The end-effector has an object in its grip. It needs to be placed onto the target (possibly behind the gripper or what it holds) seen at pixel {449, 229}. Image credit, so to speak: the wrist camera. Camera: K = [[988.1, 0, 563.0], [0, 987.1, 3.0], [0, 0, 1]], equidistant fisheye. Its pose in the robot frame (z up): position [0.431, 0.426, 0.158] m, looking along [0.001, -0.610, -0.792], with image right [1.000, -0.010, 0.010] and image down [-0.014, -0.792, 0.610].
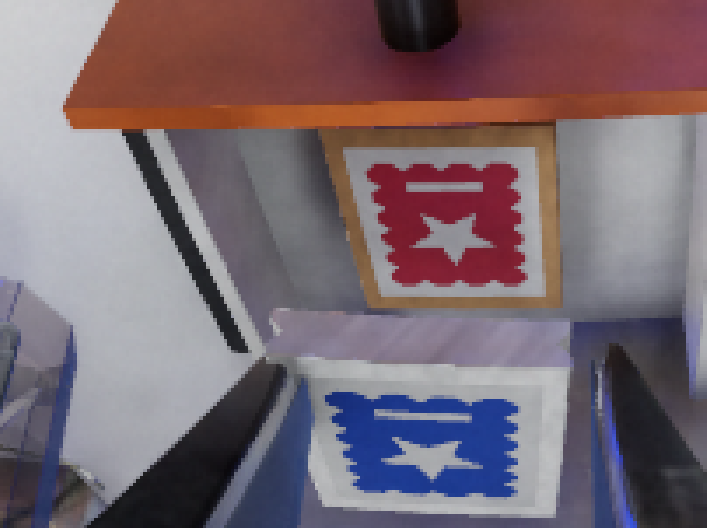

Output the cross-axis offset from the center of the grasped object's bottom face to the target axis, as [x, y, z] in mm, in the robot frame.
[-0.4, -4.8, 0.0]

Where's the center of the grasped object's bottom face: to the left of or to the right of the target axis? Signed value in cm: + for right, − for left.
-0.03

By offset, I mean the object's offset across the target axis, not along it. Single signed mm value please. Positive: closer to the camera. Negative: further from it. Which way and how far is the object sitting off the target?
4.8

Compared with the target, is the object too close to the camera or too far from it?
Too close

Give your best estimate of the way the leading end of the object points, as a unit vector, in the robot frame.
[-0.01, 0.02, -1.00]

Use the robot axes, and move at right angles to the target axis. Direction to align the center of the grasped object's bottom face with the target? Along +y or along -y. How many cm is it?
-y, 0.48 cm

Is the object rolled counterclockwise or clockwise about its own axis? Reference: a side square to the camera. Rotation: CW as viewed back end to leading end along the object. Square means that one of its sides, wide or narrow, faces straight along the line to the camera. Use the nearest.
Counterclockwise

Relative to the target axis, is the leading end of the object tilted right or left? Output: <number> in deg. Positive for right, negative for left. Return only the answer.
0

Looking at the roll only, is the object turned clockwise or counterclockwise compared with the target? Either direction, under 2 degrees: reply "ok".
Clockwise

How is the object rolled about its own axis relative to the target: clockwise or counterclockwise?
Clockwise
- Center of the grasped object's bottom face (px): (431, 407)
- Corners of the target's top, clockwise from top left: (316, 127), (556, 126), (560, 310), (364, 308)
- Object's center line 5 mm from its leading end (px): (428, 443)
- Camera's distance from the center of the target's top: 14.4 cm
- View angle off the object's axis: 63 degrees
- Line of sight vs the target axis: 51 degrees
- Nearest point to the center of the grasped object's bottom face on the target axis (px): (432, 425)
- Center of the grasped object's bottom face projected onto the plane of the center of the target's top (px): (448, 207)
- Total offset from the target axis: 0.48 cm
